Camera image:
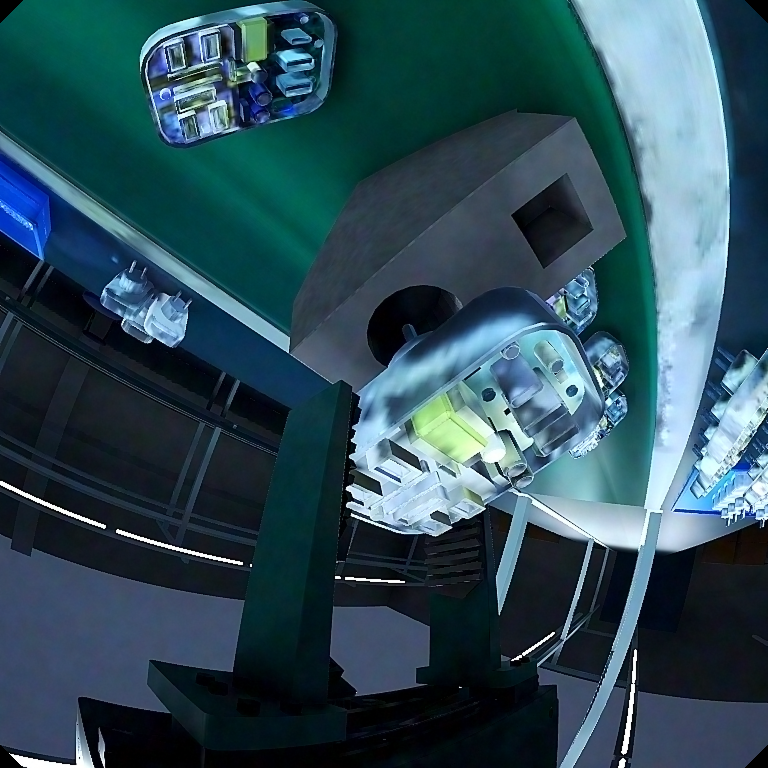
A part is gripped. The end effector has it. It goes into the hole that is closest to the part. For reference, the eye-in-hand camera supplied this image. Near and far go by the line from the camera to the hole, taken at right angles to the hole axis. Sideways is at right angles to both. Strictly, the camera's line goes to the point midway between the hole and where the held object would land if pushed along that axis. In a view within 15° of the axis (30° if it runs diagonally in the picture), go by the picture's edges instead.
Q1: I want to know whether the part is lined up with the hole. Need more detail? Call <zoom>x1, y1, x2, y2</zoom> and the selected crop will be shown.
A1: <zoom>230, 250, 540, 560</zoom>
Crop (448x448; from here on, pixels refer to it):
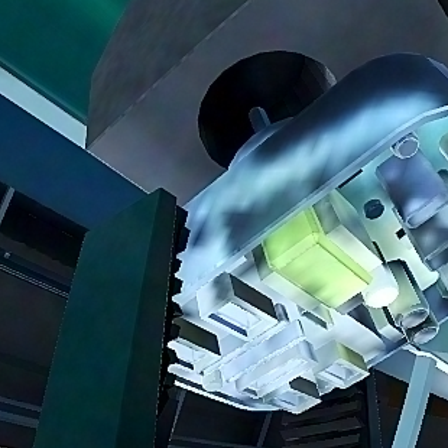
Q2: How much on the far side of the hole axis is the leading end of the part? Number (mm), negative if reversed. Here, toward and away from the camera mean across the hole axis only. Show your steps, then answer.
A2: Leading end at (277, 131), hole at (271, 117)
Gap along the axis ≈ 1.1 mm
Pushed straight in, it lands at (276, 129)
Its miss has a component of 12.9 px farther from the camera
Scale that way ≈ 2.96 px/mm
Offset = 12.9 / 2.96 = 4.4 mm
Final answer: 4.4
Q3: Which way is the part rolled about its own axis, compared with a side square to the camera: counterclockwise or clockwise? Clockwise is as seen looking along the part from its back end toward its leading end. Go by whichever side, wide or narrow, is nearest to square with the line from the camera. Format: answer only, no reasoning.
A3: Counterclockwise
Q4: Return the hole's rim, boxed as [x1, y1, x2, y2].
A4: [197, 50, 341, 175]
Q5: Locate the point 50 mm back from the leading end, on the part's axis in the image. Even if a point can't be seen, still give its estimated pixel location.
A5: (337, 267)
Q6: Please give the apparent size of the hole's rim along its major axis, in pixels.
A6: 147 px
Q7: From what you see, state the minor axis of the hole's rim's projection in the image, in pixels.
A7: 120 px
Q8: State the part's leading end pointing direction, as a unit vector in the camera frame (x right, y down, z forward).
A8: [-0.17, -0.64, 0.75]
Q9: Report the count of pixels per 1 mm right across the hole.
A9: 3.7
